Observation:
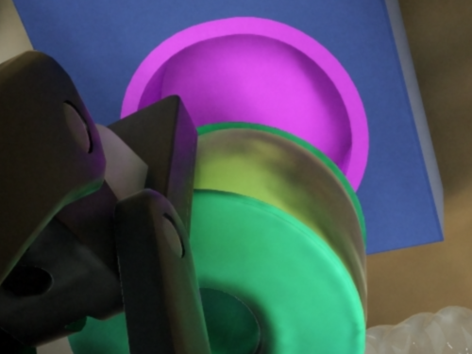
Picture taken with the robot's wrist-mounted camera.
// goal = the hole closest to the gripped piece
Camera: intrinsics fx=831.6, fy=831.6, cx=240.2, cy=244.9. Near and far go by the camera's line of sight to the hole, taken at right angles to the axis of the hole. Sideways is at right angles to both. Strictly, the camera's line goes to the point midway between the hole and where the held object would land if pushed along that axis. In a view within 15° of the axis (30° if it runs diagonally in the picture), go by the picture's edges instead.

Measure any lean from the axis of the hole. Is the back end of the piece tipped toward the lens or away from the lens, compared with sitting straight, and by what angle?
Toward the lens, 4.2°
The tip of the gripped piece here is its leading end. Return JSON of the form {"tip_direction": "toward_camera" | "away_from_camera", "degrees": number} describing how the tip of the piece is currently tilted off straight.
{"tip_direction": "away_from_camera", "degrees": 4.2}
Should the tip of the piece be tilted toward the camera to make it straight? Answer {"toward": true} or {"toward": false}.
{"toward": true}
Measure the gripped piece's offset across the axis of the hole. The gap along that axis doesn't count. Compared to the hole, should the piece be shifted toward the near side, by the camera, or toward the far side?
Toward the near side, 2 mm.
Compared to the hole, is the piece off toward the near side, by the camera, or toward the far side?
Toward the far side, 2 mm.
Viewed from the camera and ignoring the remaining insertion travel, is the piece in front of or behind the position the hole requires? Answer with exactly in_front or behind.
behind
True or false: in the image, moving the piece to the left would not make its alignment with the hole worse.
True
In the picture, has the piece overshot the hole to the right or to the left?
It has overshot to the right.
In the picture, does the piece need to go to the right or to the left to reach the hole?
It needs to go to the left.
